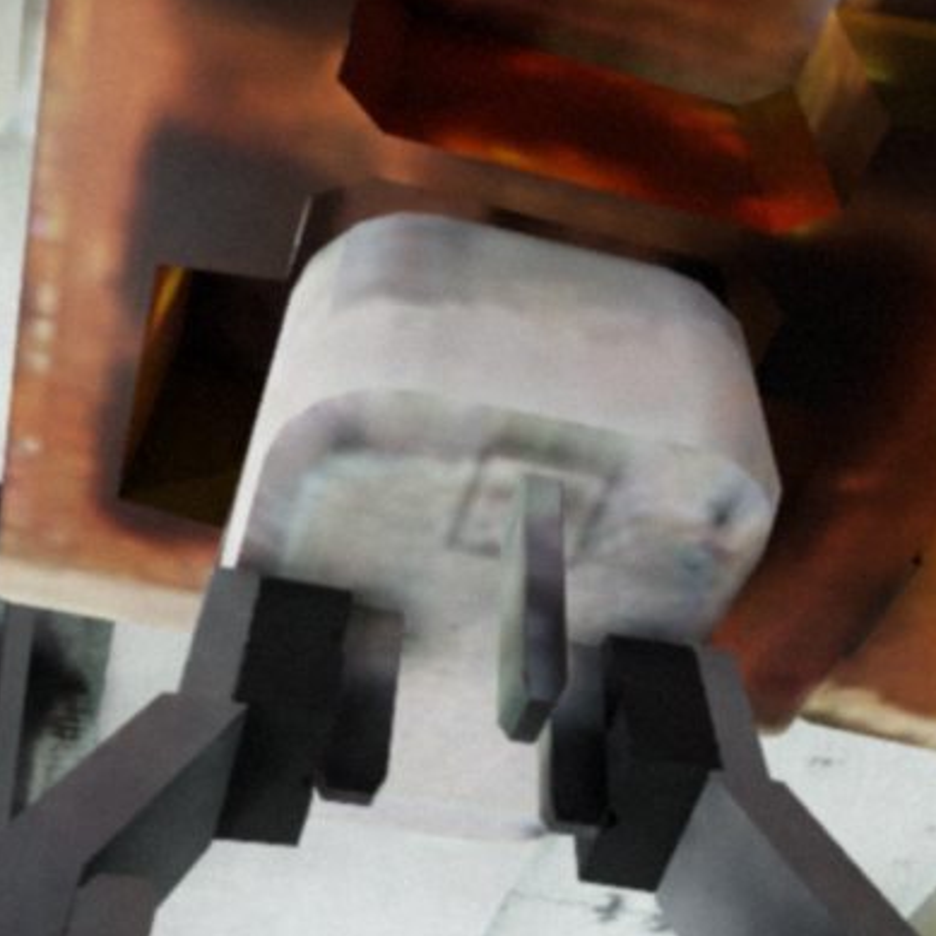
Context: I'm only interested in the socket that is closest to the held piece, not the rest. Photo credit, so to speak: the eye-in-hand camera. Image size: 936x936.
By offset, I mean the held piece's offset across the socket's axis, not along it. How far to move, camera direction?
3 mm away from the camera.
